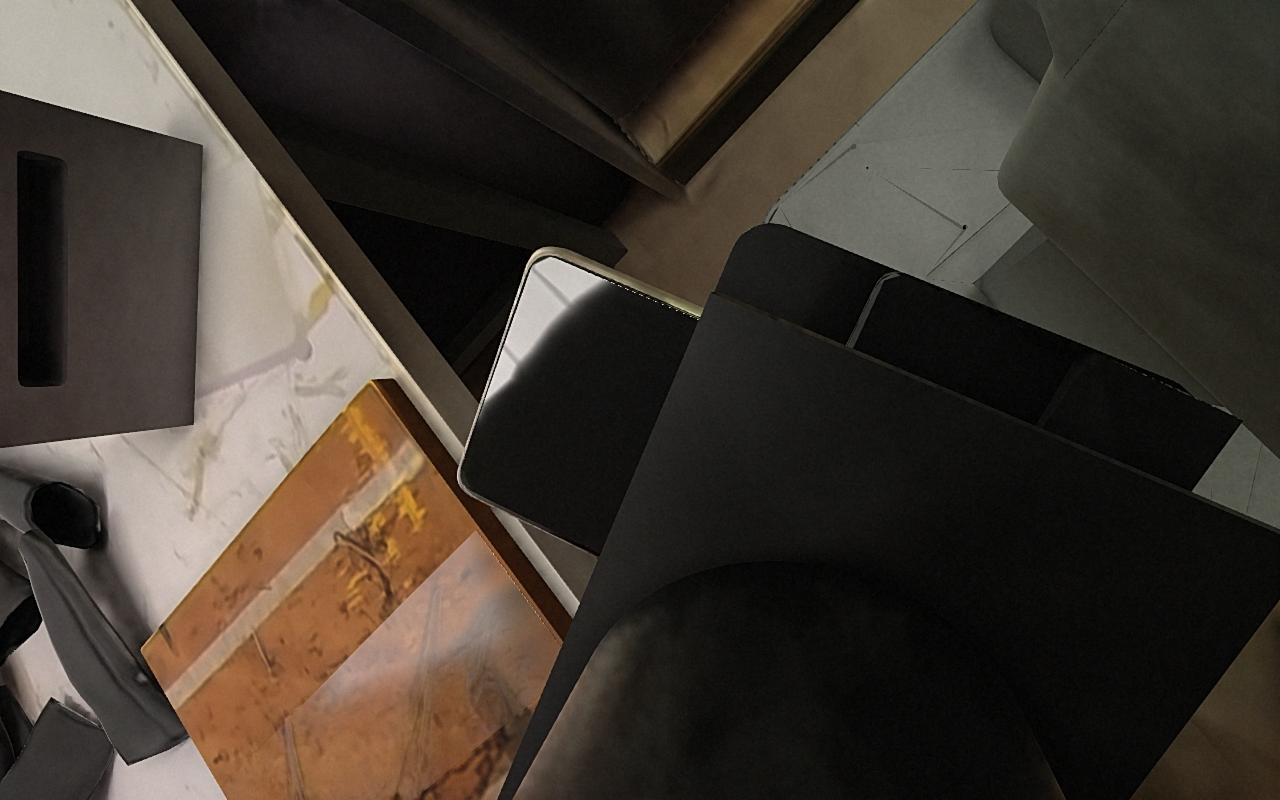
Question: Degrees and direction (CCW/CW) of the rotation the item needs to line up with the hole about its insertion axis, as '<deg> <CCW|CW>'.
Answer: 4 CW

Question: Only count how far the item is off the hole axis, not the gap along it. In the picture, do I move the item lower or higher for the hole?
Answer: Move it higher in the picture.

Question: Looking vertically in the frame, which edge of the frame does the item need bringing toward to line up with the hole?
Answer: The top edge

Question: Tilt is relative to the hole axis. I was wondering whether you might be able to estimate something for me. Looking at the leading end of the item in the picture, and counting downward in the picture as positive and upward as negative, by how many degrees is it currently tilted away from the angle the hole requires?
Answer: -14°

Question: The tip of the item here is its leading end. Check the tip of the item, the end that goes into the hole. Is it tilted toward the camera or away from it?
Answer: Toward the camera

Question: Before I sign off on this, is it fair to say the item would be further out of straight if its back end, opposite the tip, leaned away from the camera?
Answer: Yes

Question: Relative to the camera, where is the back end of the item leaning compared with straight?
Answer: Away from the camera

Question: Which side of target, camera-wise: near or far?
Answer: Far.
